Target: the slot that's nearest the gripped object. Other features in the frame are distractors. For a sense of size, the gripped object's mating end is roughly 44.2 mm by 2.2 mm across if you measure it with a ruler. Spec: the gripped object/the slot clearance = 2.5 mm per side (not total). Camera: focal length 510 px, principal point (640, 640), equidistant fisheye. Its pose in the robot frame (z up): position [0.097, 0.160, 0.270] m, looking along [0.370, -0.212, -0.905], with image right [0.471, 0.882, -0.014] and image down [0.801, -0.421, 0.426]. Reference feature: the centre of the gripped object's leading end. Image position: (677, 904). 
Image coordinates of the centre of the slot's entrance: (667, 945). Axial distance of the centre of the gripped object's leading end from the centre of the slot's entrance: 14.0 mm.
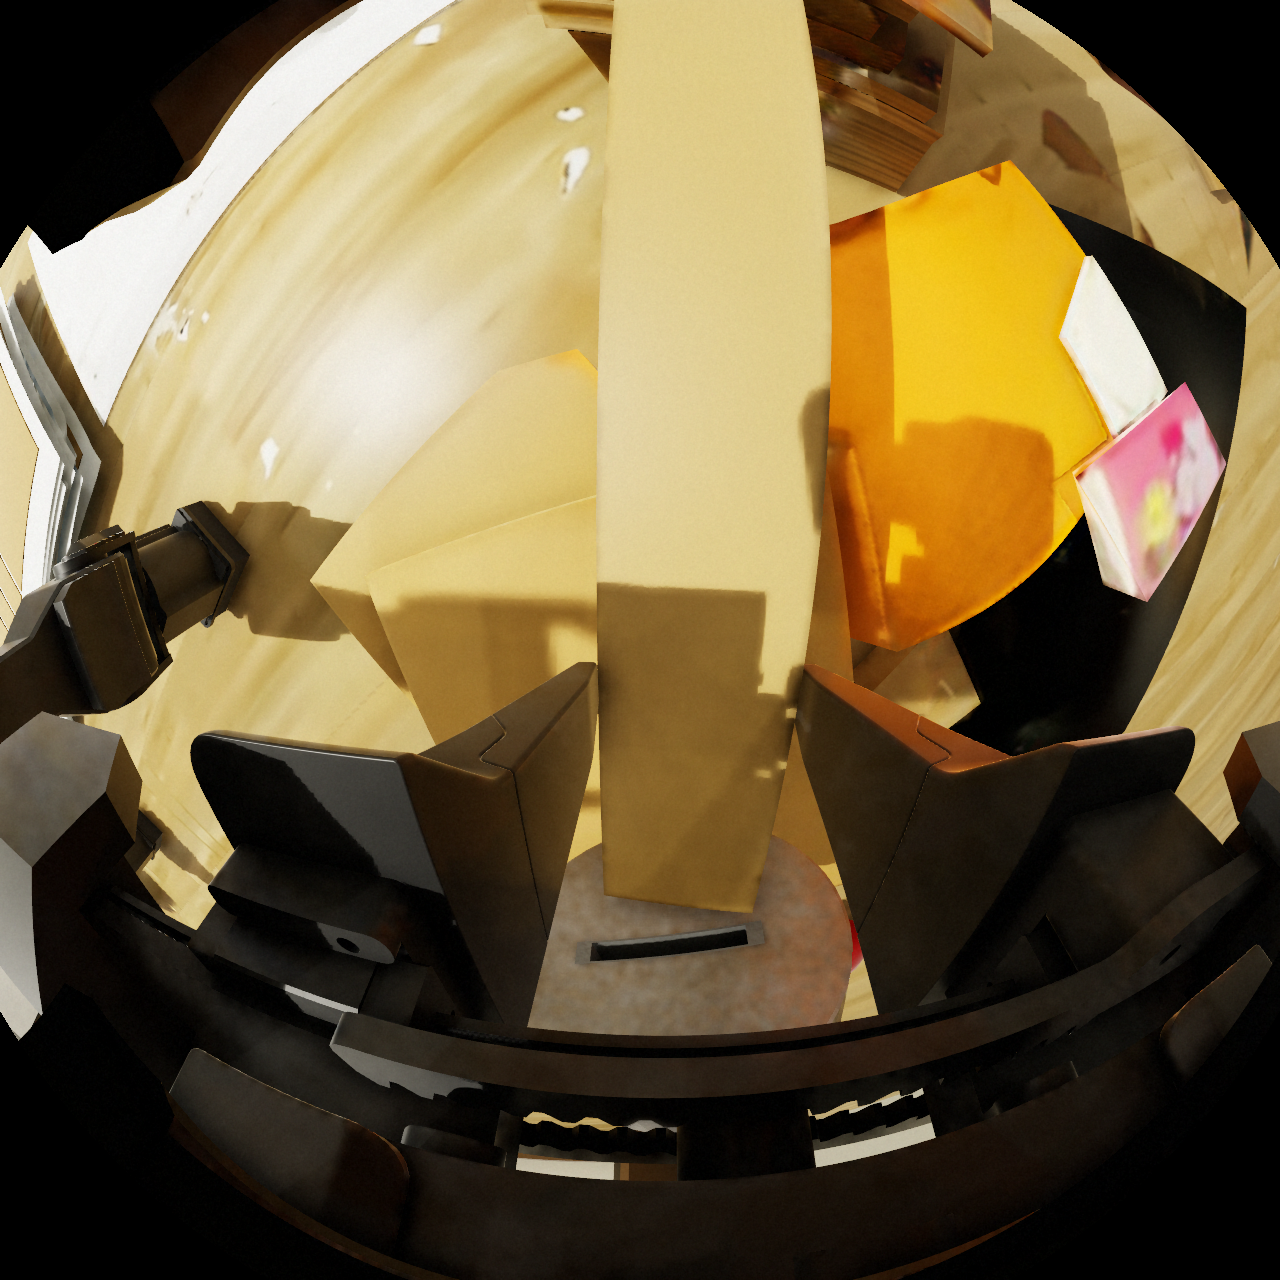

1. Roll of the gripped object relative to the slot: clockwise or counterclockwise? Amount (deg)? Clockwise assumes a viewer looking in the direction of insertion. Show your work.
Across its leading end, its midline runs from (604, 892) to (751, 913)
Matched to the slot, that would run from (602, 901) to (750, 903)
So it's rolled about 10° clockwise
Answer: Clockwise, 10 deg

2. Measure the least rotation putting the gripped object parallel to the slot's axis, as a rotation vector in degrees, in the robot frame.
[1, 3, 14]

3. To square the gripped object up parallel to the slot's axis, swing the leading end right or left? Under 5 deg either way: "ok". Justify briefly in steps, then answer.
Leading end at (677, 904)
50 mm back along its center line: (691, 774)
If it were straight, that would be at (638, 785)
The difference has a component of 53.8 px right
At about 4.25 px/mm, that's 53.8 / 4.25 = 12.7 mm
Its tail end leans asin(12.7 / 50) = 15° that way, so its leading end points left
Answer: Right

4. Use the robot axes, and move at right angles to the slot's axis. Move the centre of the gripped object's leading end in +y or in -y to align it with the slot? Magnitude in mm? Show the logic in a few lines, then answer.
Move right ≈ -7.2 mm, along [0.25, 0.94, -0.25]
Move away from the camera ≈ -4.2 mm, along [-0.06, -0.24, -0.97]
y: -7.2 × 0.94 + -4.2 × -0.24 = -5.8 mm
Answer: -y, 5.8 mm

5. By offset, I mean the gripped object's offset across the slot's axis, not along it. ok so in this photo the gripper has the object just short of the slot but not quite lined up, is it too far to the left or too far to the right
too far to the right

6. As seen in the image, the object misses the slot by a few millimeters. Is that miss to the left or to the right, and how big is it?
To the right, 7.2 mm

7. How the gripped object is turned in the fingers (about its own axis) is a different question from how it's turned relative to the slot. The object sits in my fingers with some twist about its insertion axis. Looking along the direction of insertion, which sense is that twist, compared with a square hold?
Clockwise

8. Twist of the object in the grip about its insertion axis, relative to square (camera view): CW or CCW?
CW

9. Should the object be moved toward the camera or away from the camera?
toward the camera

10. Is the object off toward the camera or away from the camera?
away from the camera

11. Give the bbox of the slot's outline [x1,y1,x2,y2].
[589, 925, 748, 961]

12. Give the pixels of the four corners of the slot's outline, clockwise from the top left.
(591, 942), (745, 925), (748, 944), (589, 961)

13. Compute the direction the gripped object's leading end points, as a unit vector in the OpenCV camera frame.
[-0.02, 0.92, 0.38]

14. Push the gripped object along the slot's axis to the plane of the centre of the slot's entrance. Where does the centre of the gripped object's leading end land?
(685, 928)

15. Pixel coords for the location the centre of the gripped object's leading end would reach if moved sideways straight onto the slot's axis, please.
(657, 922)

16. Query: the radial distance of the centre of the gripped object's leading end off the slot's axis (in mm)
8.3 mm
